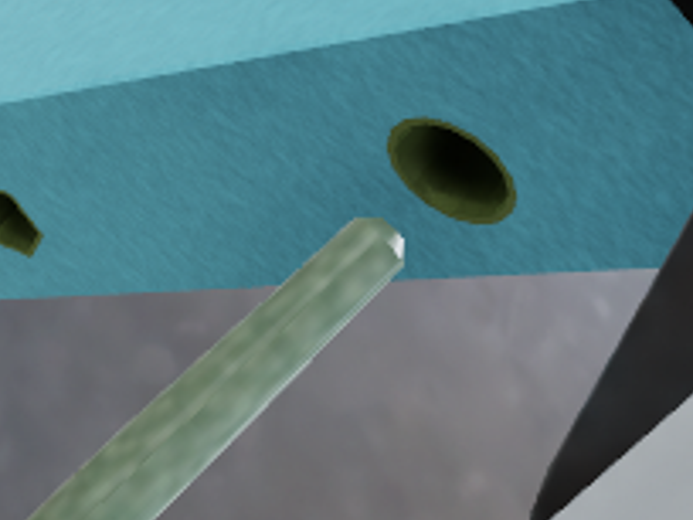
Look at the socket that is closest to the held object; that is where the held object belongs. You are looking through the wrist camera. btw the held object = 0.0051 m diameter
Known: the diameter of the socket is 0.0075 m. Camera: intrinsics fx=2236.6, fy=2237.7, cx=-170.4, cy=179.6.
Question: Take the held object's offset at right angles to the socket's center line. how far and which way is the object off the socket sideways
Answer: 0.7 mm left
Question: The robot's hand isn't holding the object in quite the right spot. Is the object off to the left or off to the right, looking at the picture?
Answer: It's off to the left.
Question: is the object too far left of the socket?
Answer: yes
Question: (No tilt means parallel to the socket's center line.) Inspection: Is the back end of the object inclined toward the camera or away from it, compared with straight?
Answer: The back end is inclined 24.9° away from the camera.
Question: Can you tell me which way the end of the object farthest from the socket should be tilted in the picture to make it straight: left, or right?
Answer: Right
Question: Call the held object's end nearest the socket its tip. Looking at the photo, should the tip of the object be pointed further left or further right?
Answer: It should be pointed further left.
